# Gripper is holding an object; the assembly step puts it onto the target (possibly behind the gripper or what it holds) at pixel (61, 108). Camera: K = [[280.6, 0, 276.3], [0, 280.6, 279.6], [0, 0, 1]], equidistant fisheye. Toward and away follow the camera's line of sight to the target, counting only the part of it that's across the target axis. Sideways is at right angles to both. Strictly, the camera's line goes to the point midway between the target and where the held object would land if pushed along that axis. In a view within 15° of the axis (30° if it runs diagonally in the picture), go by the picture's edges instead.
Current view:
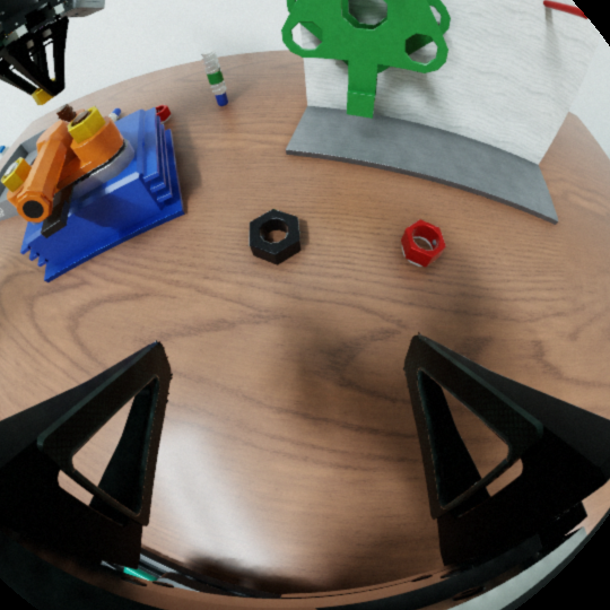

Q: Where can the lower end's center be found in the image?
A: (50, 96)

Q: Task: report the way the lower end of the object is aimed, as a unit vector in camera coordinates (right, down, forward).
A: [0.07, 0.41, 0.91]

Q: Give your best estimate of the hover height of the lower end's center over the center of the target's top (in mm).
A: 20.1

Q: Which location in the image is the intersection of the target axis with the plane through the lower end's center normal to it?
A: (52, 94)

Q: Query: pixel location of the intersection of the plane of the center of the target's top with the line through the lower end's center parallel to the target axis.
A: (59, 109)

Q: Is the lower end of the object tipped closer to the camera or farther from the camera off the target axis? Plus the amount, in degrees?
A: 4° farther

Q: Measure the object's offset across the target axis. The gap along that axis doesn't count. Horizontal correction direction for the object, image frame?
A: right

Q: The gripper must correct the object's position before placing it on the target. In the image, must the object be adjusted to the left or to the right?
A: To the right
